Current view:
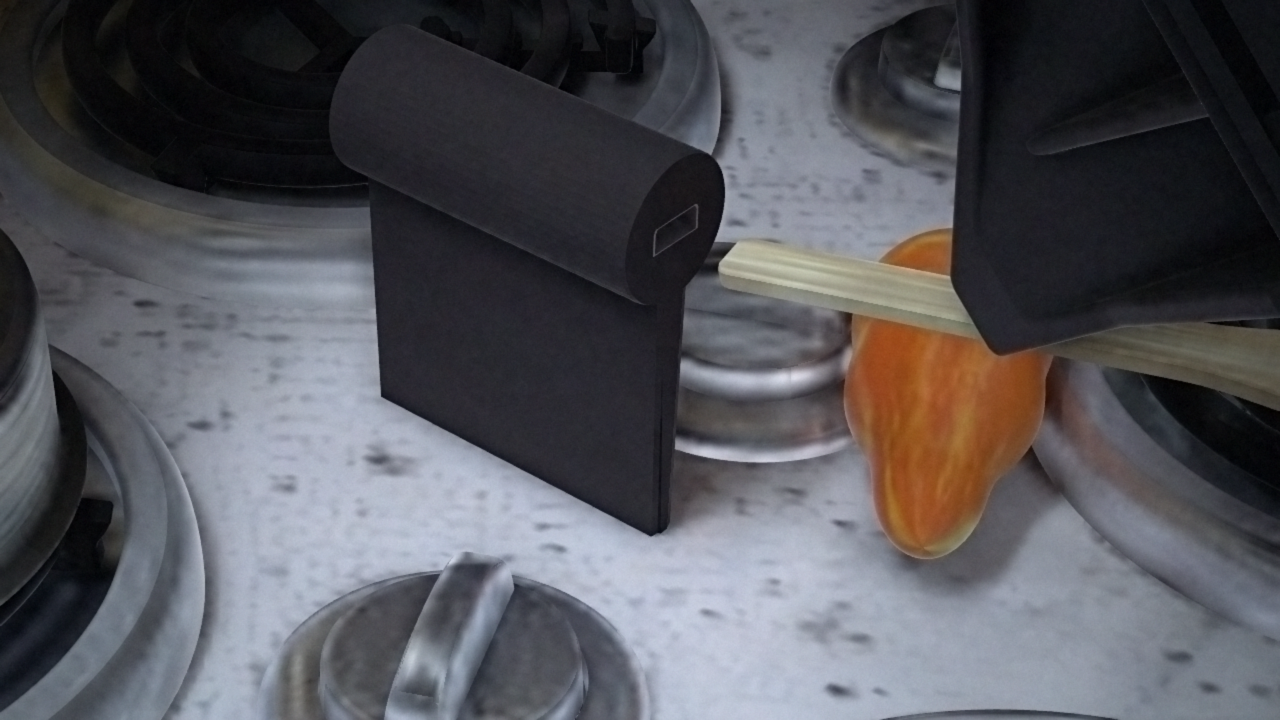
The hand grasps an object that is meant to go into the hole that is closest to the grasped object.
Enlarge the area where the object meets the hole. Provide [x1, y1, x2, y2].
[590, 160, 910, 480]
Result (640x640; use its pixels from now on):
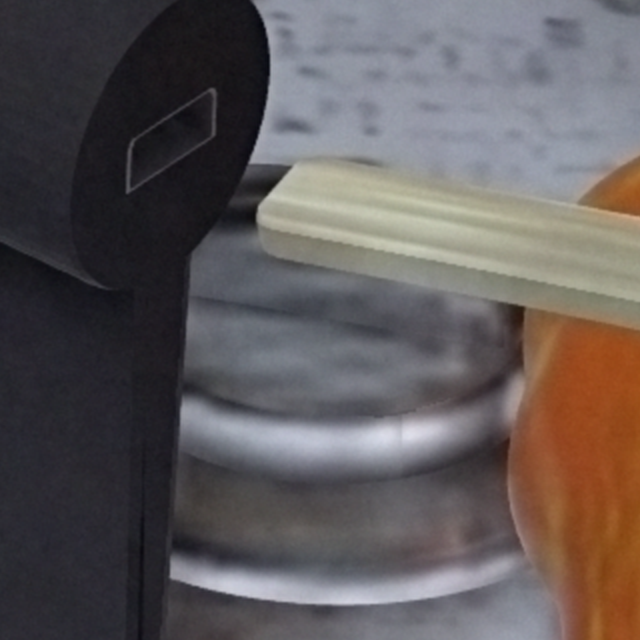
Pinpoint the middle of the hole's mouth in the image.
[171, 139]
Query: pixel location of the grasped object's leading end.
[281, 201]
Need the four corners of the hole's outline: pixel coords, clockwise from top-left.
[131, 142], [213, 88], [211, 136], [129, 190]
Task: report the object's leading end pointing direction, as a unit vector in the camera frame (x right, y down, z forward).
[-0.82, -0.18, 0.54]
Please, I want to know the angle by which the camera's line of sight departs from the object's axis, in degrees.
58.5°
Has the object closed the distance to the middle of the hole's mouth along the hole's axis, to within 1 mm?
no
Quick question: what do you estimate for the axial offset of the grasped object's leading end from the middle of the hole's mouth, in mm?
11.9 mm
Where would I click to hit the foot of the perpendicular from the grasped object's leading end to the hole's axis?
[309, 200]
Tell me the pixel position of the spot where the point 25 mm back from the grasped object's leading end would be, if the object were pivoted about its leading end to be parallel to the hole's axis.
[583, 337]
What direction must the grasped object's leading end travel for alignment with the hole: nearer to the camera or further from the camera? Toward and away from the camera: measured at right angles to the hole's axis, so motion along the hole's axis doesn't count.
further
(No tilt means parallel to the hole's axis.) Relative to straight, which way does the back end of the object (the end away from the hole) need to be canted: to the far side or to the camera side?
Far side
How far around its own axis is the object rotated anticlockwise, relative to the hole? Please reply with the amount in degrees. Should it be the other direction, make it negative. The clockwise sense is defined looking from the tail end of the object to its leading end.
9.8
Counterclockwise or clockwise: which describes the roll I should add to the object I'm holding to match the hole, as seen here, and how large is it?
Clockwise, 9.8°.
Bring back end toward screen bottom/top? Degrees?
Toward screen bottom, 11.3°
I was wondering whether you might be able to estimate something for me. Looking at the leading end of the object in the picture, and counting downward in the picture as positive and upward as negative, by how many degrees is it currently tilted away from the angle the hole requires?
+11.3°
